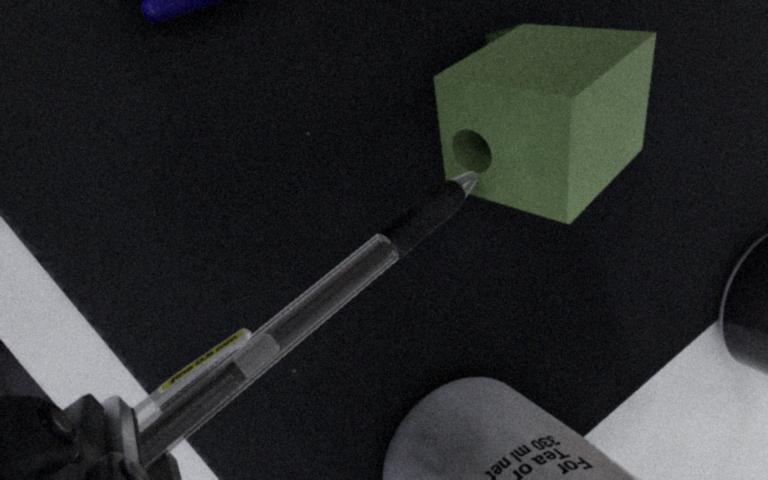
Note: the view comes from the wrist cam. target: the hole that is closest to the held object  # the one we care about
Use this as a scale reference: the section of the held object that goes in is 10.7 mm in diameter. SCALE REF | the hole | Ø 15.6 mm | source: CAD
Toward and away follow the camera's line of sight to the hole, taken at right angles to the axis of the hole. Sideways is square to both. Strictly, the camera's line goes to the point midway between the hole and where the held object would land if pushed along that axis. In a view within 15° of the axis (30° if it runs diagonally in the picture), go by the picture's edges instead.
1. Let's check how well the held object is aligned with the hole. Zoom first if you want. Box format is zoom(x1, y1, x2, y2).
zoom(380, 90, 520, 230)
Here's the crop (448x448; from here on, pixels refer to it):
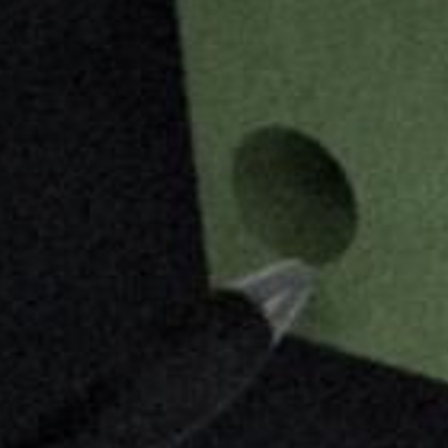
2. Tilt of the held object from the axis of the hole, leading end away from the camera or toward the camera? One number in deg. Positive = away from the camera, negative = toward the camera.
-8.8
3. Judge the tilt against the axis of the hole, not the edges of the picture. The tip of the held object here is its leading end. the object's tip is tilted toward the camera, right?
yes
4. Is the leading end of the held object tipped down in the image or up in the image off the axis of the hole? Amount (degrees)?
up, 1.0 degrees
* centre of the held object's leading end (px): (301, 272)
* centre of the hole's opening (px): (292, 197)
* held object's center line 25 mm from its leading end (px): (133, 410)
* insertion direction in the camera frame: [0.67, -0.52, 0.53]
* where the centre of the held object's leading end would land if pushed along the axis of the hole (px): (321, 256)
